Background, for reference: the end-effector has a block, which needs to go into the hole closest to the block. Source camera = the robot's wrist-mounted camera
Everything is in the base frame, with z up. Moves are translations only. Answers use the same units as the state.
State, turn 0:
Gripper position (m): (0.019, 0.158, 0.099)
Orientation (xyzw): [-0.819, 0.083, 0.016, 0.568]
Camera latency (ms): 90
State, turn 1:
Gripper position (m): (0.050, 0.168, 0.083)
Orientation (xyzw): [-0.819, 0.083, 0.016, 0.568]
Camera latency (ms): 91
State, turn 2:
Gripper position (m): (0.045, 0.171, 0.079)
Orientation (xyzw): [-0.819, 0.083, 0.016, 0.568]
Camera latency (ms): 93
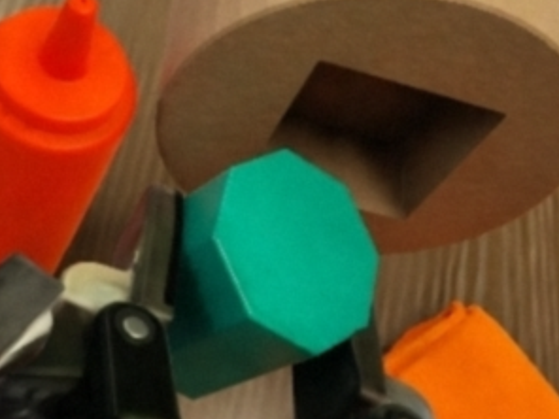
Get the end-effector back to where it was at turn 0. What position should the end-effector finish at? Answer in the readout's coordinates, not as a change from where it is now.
(0.019, 0.158, 0.099)
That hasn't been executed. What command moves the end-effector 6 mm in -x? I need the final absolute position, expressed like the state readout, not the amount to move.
(0.039, 0.171, 0.079)
